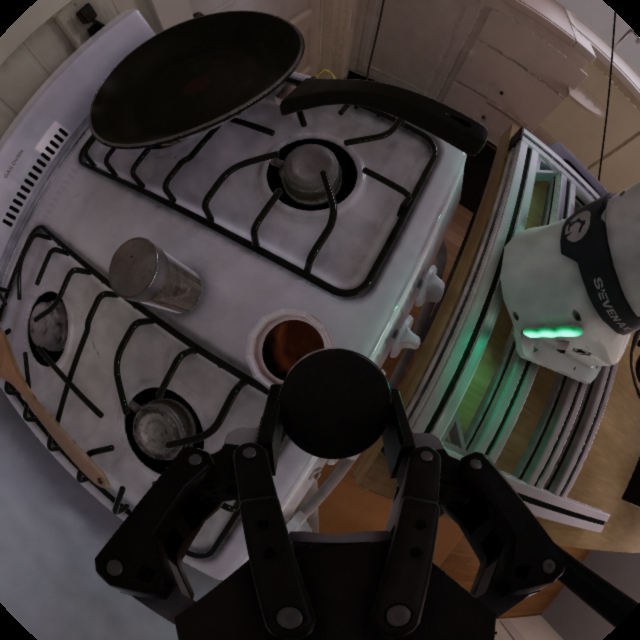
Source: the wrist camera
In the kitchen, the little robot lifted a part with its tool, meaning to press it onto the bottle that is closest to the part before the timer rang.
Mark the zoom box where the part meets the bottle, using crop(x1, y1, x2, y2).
crop(190, 260, 450, 520)
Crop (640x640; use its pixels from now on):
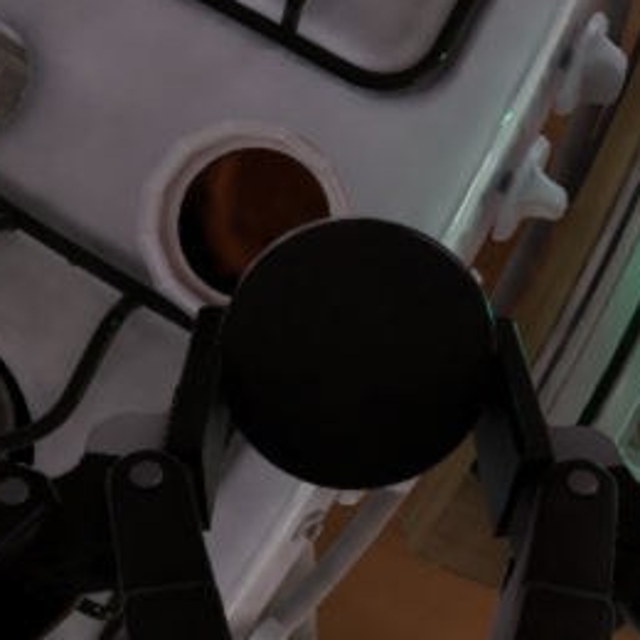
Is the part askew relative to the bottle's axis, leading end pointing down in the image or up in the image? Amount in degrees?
Up, 1 degree
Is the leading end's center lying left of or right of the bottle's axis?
Right
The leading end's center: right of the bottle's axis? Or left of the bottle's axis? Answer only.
Right
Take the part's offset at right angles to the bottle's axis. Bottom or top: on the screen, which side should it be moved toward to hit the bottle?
top
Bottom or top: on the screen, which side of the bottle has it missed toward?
bottom
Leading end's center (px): (351, 341)
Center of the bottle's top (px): (241, 226)
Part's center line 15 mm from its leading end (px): (358, 356)
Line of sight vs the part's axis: 12 degrees
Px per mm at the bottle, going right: 4.9
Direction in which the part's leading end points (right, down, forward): [-0.04, 0.08, 1.00]
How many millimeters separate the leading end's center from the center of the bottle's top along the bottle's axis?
Unclear from nearly end-on: probably 0 to 10 mm. A side view would help.
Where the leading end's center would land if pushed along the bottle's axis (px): (349, 336)
